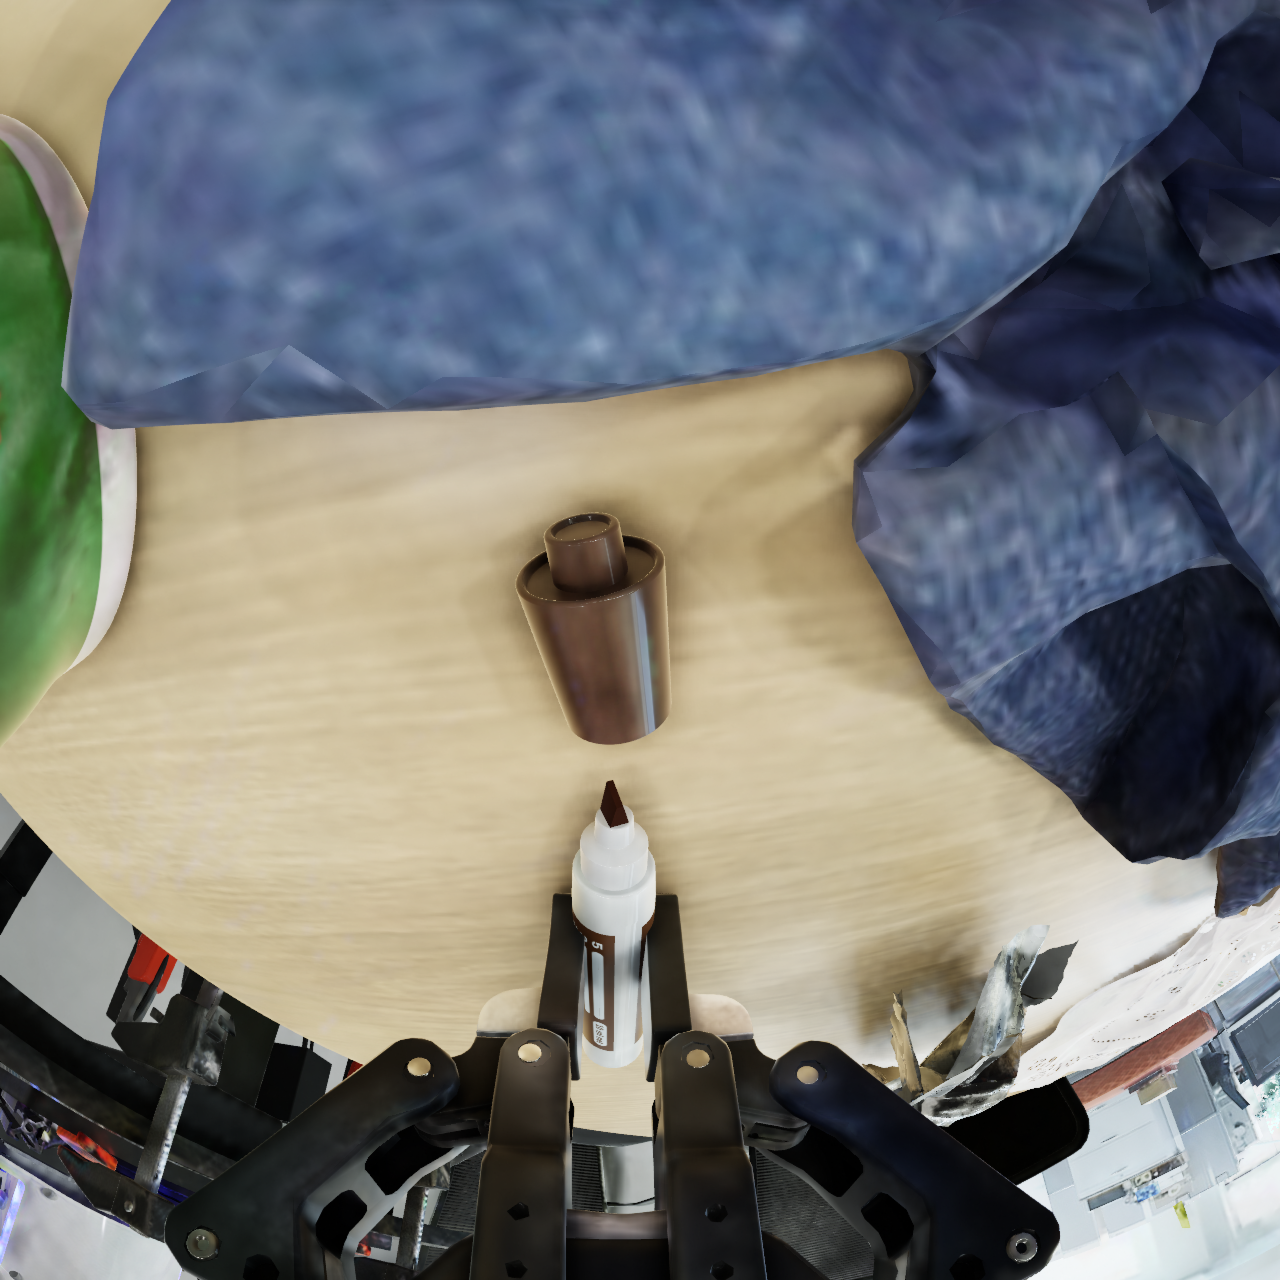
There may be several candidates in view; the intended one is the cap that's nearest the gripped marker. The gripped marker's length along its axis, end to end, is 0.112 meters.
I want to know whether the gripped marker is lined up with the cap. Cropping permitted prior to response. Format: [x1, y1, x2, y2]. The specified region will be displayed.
[410, 550, 750, 890]
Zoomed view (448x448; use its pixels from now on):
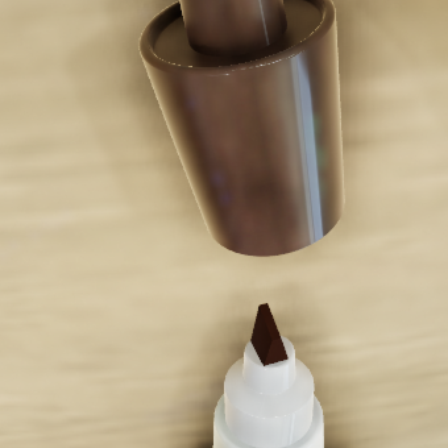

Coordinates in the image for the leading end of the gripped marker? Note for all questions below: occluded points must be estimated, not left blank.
x=268, y=313

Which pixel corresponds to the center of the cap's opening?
x=275, y=209

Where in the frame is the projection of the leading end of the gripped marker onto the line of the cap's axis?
x=300, y=328

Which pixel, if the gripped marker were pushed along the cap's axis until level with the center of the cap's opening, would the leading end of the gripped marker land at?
x=239, y=195

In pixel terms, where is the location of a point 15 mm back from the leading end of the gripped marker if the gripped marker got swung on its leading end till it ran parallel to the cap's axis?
x=286, y=385

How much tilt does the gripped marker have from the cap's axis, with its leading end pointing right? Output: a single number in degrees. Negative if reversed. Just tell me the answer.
10

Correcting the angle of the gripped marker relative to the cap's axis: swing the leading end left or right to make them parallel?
Left

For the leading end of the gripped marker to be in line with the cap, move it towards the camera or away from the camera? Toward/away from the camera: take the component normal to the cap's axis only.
Towards

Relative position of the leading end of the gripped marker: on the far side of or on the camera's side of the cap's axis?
Far side

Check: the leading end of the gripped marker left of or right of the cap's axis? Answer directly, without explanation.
Left
